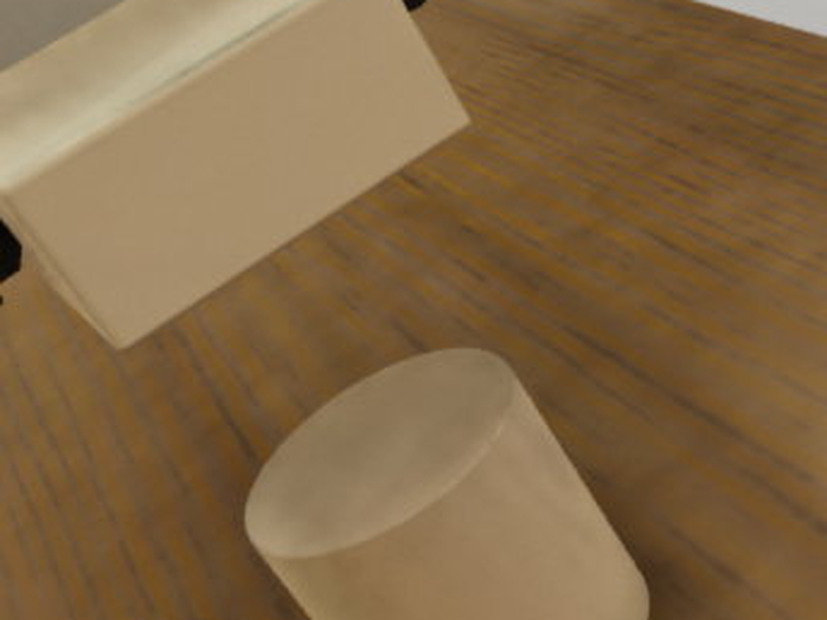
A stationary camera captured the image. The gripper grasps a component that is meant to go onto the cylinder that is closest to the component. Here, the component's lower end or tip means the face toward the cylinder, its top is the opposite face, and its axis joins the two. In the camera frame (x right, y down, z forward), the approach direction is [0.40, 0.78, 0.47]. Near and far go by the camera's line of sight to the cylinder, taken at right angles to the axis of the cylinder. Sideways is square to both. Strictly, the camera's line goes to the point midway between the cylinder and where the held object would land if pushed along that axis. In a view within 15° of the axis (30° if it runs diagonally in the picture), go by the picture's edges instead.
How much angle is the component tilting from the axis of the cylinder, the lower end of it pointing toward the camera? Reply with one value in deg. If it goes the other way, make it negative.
5
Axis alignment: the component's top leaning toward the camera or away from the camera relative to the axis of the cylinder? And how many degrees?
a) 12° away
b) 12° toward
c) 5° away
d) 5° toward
c
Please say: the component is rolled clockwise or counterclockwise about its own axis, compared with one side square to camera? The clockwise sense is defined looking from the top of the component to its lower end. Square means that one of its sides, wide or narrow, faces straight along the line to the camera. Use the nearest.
counterclockwise
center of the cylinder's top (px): (377, 444)
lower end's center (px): (208, 192)
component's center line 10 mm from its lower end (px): (143, 94)
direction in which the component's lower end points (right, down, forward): [0.43, 0.81, 0.39]
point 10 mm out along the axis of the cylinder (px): (323, 365)
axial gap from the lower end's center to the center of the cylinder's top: 30.4 mm
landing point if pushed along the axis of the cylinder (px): (385, 449)
